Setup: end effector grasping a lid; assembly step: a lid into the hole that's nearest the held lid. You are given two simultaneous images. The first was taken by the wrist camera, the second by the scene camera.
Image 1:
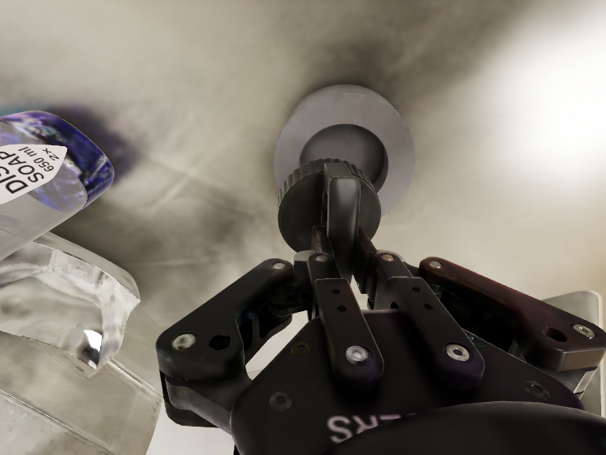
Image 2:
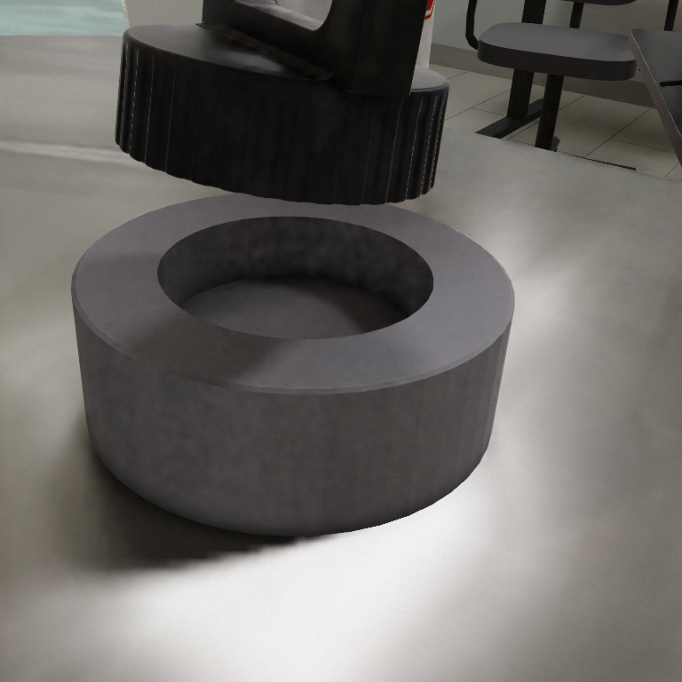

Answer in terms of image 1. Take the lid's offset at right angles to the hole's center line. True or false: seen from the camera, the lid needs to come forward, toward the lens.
True
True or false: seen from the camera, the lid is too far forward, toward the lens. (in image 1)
False
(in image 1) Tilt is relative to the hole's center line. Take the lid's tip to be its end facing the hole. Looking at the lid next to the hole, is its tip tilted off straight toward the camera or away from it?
Its tip is tilted off away from the camera.
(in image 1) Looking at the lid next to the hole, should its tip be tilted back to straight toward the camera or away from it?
Its tip should be tilted back toward the camera.
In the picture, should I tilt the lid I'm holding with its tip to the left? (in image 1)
No
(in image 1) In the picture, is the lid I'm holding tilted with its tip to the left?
Yes
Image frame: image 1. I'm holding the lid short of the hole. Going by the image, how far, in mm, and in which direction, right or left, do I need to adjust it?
13.3 mm, right
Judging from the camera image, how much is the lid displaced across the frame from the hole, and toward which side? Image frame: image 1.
13.3 mm toward the left
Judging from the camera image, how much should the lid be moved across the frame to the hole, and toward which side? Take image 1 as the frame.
13.3 mm toward the right
